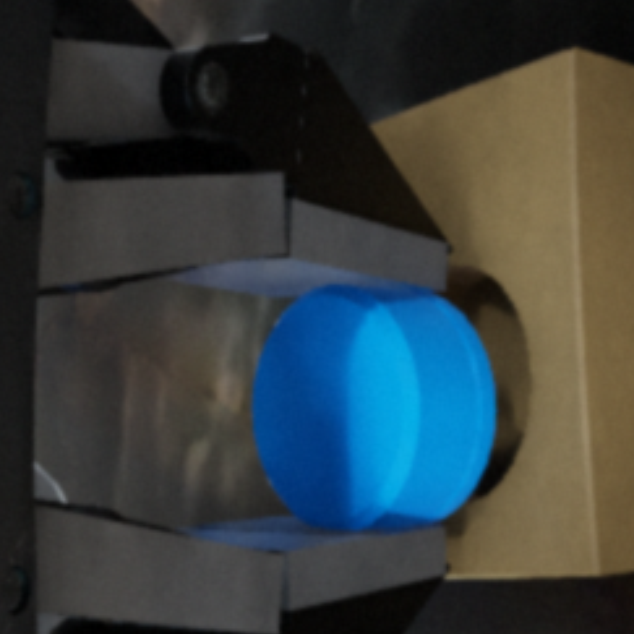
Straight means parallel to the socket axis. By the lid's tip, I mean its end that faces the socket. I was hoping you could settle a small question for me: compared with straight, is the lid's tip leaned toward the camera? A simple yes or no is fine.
No
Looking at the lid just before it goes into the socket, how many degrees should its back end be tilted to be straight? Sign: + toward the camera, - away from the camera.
-8.9°
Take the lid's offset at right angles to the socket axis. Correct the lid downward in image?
No
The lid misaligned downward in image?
Yes
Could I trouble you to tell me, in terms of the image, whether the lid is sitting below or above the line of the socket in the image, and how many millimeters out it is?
Below, 3 mm
